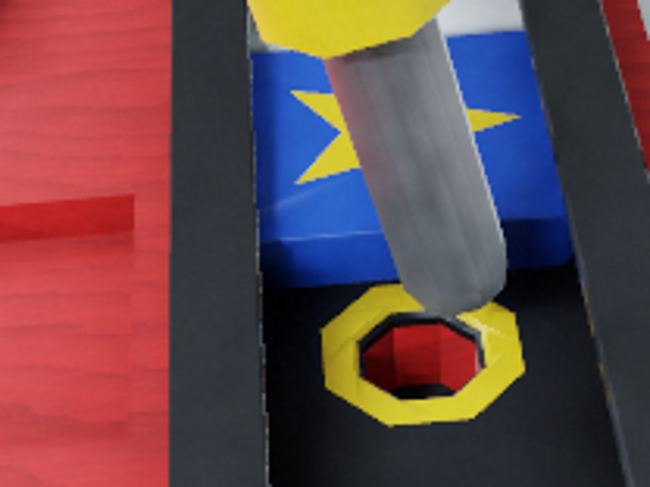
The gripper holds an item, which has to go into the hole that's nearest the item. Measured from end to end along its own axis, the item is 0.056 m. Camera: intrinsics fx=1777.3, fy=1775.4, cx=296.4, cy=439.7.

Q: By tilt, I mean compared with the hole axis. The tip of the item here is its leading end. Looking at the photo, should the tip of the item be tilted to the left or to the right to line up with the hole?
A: To the left.

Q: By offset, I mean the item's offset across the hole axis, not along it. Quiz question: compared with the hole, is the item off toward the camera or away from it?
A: Toward it

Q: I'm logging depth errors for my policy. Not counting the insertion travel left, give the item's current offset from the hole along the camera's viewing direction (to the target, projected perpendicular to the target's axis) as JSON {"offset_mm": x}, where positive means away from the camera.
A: {"offset_mm": -2.7}

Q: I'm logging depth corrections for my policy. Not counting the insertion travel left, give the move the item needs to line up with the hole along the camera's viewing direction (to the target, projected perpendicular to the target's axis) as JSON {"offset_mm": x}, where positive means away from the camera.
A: {"offset_mm": 2.7}

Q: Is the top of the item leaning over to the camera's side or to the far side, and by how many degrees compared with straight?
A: To the far side, 3 degrees.

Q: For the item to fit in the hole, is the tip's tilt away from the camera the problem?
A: No

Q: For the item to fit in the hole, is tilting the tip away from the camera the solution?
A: Yes

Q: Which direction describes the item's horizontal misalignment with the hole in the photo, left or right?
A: Right
